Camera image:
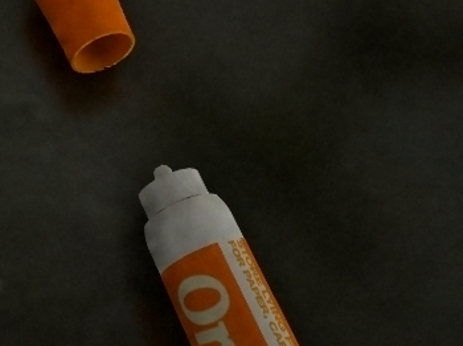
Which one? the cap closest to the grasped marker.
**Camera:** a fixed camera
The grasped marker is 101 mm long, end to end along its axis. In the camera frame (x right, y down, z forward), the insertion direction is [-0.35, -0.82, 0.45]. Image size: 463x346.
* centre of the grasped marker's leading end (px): (159, 166)
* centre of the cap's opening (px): (103, 52)
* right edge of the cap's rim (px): (131, 39)
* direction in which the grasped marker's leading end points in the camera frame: [-0.35, -0.82, 0.46]
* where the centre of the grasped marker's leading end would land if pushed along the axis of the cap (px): (102, 47)
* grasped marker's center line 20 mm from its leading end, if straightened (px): (204, 260)

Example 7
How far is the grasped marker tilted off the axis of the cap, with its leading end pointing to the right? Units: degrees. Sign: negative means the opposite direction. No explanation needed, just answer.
0.2

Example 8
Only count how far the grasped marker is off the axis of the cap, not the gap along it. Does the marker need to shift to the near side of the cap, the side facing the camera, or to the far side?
far

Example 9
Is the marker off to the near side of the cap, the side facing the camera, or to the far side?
near

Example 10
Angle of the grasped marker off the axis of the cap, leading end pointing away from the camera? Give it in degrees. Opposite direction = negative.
0.6
